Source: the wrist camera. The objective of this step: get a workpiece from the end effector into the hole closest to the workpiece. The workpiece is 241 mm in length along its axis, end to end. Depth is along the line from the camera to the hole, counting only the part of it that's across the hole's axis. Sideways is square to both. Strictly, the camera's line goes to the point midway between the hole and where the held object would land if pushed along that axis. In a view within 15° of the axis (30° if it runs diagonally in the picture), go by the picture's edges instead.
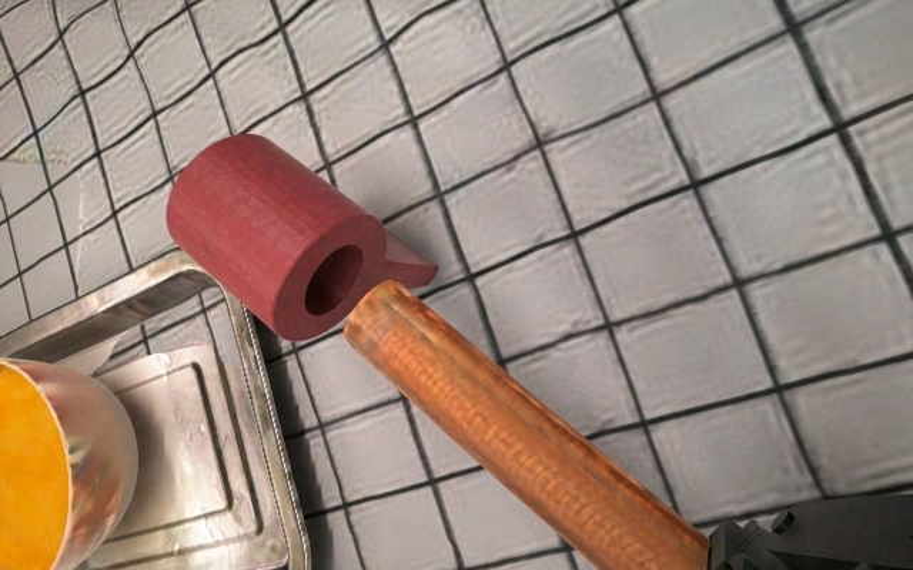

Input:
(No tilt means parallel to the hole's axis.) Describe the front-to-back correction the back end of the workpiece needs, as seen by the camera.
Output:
Leaning toward the camera
